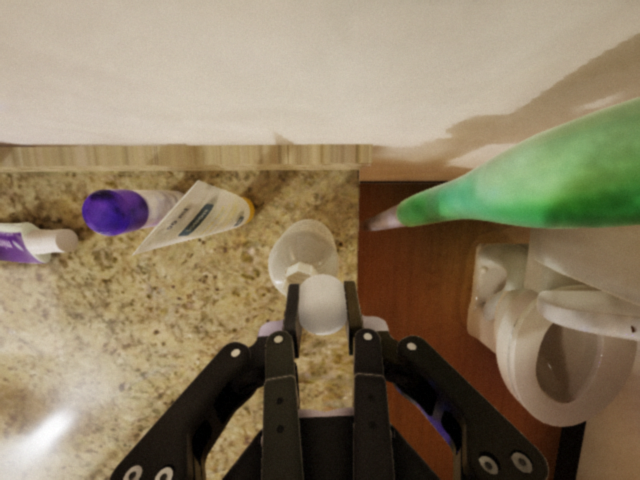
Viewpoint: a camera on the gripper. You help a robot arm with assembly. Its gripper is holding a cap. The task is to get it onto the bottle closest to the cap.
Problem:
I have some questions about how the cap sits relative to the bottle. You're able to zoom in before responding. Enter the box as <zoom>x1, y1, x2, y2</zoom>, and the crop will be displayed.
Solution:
<zoom>210, 220, 370, 380</zoom>
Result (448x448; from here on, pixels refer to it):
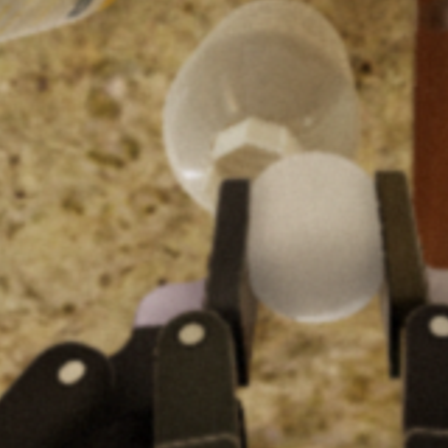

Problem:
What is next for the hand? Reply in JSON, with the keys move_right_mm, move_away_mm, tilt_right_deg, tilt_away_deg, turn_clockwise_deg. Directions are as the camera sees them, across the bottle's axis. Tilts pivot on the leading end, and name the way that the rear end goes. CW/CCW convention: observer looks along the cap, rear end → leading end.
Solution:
{"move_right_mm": -14.2, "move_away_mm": -0.9, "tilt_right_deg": -2, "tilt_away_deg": -17, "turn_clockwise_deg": 0}

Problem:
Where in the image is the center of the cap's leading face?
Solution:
(314, 206)

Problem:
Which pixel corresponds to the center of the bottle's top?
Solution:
(250, 187)

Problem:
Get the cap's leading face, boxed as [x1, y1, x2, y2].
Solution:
[248, 151, 380, 257]

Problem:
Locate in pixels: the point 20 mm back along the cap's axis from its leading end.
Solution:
(315, 270)

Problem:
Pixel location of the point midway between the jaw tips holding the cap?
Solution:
(314, 209)

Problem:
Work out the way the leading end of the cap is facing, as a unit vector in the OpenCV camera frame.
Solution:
[-0.01, -0.45, 0.89]

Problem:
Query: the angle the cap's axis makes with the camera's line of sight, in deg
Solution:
38 degrees

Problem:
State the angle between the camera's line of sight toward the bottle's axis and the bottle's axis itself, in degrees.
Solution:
20 degrees

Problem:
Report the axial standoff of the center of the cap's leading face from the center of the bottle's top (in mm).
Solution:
6.4 mm

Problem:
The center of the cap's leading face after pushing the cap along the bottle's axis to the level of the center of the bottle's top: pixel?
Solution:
(313, 196)
